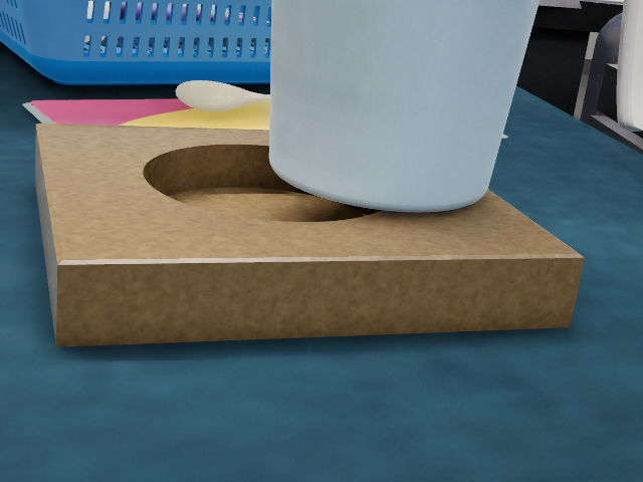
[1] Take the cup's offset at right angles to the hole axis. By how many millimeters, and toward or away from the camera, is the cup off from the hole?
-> 9.1 mm away from the camera.
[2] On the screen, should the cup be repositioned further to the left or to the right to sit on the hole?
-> It should be repositioned further to the left.
